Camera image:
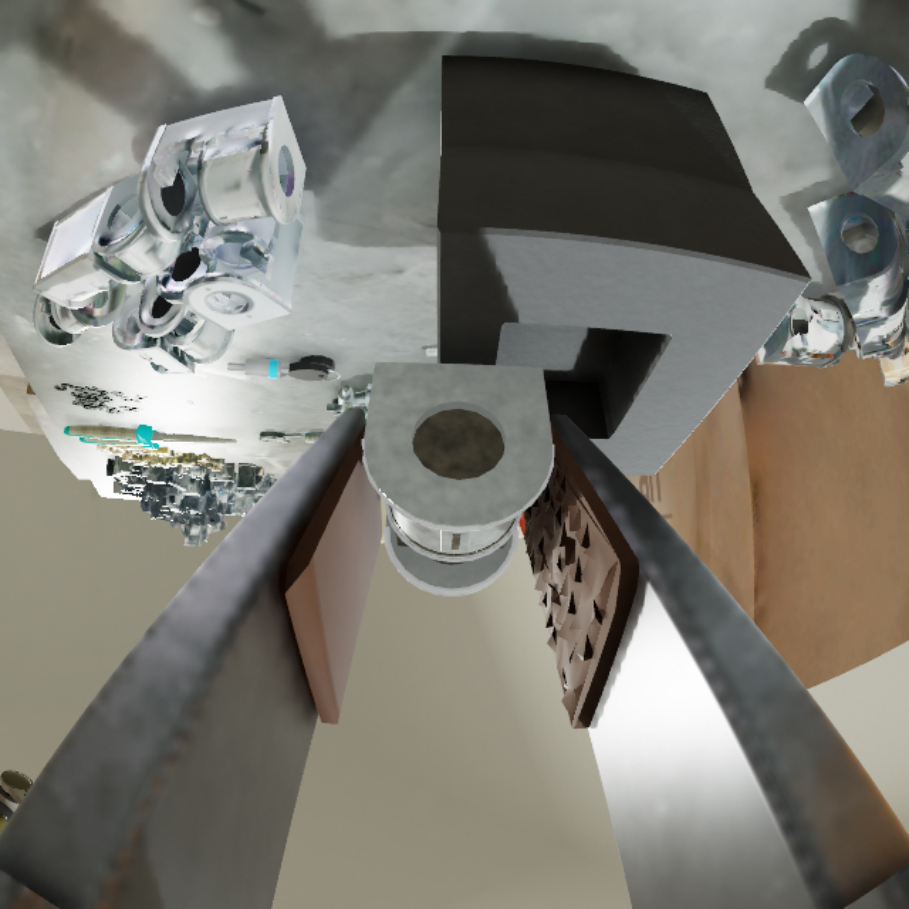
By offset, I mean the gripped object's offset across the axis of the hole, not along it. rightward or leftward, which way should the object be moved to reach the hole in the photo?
rightward
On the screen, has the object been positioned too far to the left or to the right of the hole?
It has been positioned too far to the left.
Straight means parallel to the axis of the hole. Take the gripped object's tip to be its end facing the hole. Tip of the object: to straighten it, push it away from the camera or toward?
Toward
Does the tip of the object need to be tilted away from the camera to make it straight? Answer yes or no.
no
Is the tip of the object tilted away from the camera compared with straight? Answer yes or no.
yes
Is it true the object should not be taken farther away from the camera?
No
